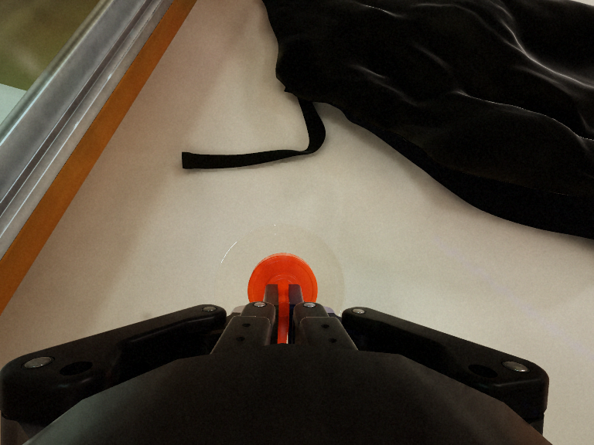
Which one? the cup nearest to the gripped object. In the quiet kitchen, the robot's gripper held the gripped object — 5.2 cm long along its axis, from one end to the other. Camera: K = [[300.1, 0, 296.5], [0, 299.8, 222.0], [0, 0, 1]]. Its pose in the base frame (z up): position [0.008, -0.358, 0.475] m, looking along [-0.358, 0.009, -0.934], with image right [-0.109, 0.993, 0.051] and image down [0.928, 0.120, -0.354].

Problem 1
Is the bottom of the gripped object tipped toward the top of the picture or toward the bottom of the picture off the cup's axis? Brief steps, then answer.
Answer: Bottom at (282, 287)
50 mm back along its center line: (283, 310)
If it were straight, that would be at (283, 271)
The difference has a component of 37.9 px toward the bottom of the picture
At about 2.21 px/mm, that's 37.9 / 2.21 = 17.1 mm
Its top leans asin(17.1 / 50) = 20° that way, so its bottom points toward the top of the picture
Answer: Up
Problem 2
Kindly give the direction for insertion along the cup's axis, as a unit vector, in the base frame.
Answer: [0.00, 0.00, -1.00]
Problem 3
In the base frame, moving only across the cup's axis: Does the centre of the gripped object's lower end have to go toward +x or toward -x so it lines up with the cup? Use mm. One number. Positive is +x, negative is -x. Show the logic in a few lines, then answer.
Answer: Move to the right ≈ -1.1 mm, along [-0.11, 0.99, 0.00]
Move toward the bottom of the picture ≈ -5.5 mm, along [0.99, 0.11, 0.00]
x: -1.1 × -0.11 + -5.5 × 0.99 = -5.3 mm
Answer: -5.3
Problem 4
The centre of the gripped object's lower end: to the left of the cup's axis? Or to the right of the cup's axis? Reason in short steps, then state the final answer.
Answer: Bottom at (282, 287), cup at (281, 284)
Gap along the axis ≈ 23.3 mm
Pushed straight in, it lands at (282, 292)
Its miss has a component of 1.5 px to the right
Scale that way ≈ 1.44 px/mm
Offset = 1.5 / 1.44 = 1.0 mm
Answer: Right
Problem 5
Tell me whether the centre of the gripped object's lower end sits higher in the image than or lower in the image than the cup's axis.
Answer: Lower
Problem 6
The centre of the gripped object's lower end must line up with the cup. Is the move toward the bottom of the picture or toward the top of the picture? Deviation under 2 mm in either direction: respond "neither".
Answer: Up
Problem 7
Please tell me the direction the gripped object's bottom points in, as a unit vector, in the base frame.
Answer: [-0.34, -0.04, -0.94]
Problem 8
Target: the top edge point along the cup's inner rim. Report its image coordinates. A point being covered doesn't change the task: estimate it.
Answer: (282, 225)
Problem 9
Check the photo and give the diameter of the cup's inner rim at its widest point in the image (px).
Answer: 128 px
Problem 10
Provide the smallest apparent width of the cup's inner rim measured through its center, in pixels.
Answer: 126 px
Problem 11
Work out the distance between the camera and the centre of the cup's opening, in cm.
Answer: 21.5 cm
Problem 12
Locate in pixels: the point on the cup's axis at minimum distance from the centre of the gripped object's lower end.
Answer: (281, 279)
